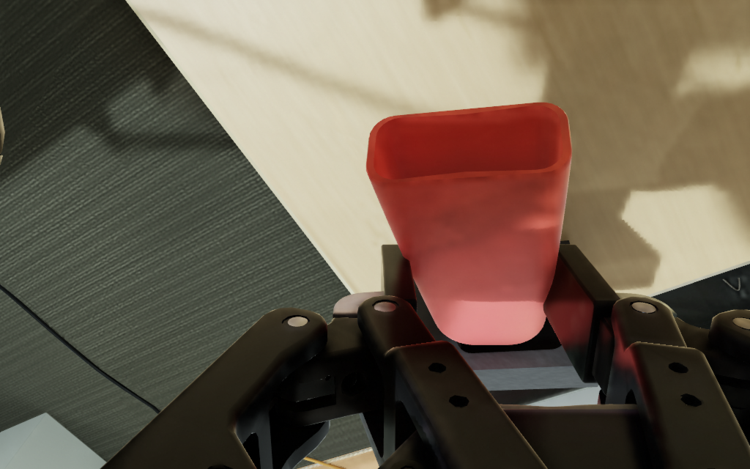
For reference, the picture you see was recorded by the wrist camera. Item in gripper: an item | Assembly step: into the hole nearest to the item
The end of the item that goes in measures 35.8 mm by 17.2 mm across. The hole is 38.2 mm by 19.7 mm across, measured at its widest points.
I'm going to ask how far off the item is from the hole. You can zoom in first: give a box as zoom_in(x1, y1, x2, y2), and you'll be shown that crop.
zoom_in(300, 50, 650, 400)
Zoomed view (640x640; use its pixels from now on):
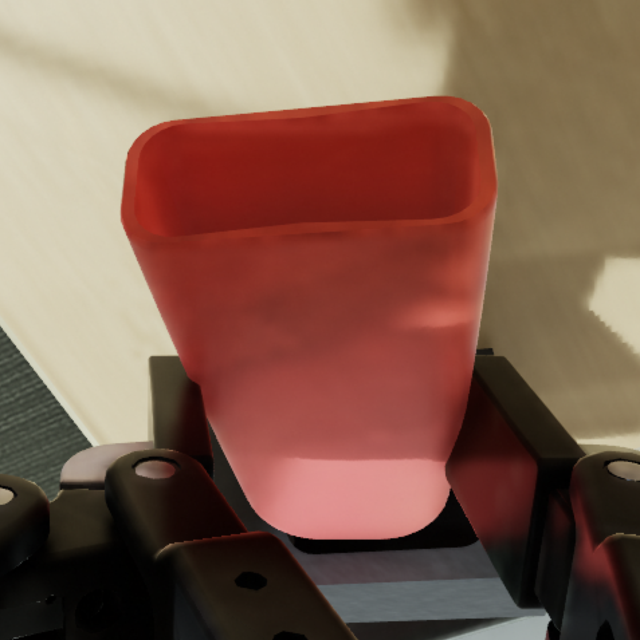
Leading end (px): (350, 505)
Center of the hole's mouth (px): (382, 503)
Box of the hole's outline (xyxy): [284, 455, 486, 554]
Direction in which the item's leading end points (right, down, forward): [0.22, 0.50, 0.84]
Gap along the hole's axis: 1.2 mm
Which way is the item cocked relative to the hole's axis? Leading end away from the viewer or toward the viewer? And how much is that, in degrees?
Away, 4°
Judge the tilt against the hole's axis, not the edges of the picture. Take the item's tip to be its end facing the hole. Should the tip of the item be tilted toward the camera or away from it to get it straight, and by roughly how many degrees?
Toward the camera, 4°
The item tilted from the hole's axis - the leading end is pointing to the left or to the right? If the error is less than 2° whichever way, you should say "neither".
neither
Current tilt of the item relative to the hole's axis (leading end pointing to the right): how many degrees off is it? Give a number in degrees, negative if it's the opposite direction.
-1
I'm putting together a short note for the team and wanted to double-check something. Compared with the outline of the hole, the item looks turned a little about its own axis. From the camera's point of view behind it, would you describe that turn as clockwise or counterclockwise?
Clockwise
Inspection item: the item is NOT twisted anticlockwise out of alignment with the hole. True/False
True
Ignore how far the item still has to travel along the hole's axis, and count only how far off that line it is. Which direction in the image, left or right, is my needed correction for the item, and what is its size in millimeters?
Right, 6.2 mm
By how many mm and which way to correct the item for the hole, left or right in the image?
6.2 mm right
